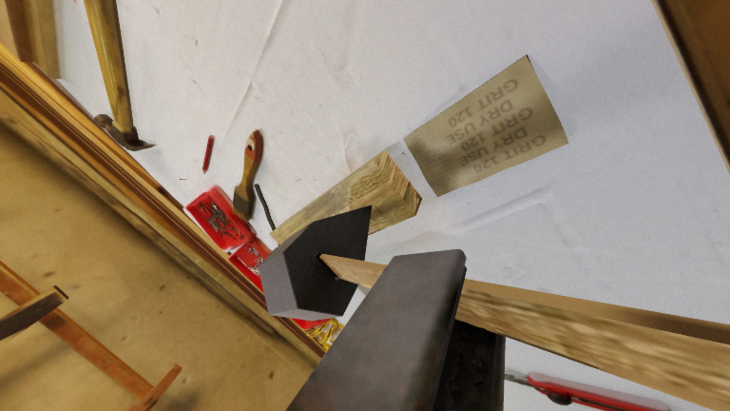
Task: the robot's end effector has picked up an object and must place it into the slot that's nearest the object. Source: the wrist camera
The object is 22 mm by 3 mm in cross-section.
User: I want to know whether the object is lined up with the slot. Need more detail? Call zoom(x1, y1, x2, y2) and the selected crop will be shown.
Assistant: zoom(310, 180, 440, 310)
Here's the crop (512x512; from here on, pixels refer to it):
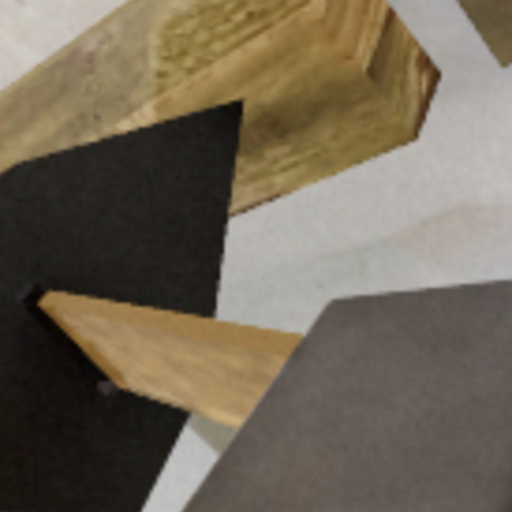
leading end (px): [84, 339]
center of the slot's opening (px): [71, 340]
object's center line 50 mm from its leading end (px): [252, 385]
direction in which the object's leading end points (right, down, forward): [-0.55, 0.12, 0.83]
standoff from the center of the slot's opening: 6.4 mm
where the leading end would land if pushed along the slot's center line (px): [63, 347]
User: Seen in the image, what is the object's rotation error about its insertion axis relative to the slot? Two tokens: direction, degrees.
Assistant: anticlockwise 4
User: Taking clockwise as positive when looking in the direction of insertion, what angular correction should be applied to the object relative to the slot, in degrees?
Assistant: 4°
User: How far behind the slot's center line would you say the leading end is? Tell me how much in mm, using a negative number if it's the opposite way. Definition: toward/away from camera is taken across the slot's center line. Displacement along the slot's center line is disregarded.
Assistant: -2.2
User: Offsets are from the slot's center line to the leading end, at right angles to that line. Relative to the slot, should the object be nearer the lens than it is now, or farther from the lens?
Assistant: Farther
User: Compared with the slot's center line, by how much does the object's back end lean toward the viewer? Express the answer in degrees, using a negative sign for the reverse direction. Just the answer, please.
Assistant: 17
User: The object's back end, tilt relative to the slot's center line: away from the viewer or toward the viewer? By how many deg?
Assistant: toward, 17°
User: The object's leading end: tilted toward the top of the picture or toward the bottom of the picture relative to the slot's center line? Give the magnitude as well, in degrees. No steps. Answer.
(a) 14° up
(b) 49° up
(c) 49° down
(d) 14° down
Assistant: a
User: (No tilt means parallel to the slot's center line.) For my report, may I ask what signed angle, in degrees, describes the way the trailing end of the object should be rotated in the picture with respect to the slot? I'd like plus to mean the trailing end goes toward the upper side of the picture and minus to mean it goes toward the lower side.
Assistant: +14°
